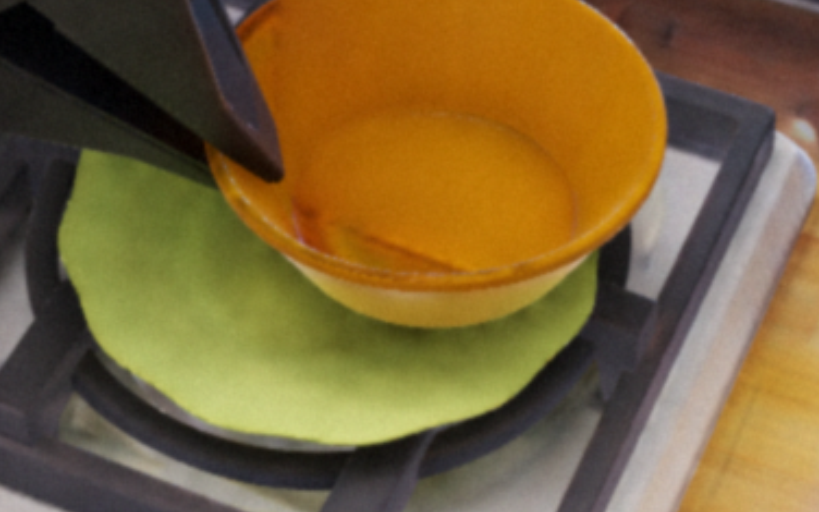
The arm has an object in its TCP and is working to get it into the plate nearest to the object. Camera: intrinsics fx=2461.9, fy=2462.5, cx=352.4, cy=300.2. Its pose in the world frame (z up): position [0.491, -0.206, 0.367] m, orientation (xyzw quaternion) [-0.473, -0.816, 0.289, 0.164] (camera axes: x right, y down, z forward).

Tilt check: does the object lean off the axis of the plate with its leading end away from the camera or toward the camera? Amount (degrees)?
4.4° toward
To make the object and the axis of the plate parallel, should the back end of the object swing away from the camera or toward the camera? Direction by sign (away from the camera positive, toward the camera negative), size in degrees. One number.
-4.4
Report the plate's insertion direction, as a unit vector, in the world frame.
[0.00, 0.00, -1.00]
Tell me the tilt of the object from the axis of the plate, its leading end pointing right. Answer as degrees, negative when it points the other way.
0.8
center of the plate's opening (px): [345, 215]
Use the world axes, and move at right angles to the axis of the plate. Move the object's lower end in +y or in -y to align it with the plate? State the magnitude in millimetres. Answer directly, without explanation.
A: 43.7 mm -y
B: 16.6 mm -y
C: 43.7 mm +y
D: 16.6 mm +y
B
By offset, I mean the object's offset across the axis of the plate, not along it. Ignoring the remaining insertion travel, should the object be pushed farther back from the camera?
Yes.
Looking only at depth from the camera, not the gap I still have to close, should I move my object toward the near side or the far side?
Toward the far side.
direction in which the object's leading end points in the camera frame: [0.02, 0.68, 0.73]
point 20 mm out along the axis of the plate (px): [344, 140]
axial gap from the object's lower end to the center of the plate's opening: 5.0 mm
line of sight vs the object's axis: 45.0°
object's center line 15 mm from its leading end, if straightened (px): [434, 164]
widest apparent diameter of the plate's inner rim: 439 px
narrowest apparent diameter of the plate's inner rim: 333 px
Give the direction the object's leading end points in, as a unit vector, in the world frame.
[0.06, 0.05, -1.00]
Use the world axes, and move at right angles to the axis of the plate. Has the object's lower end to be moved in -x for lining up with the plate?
no
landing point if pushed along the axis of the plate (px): [432, 239]
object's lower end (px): [433, 220]
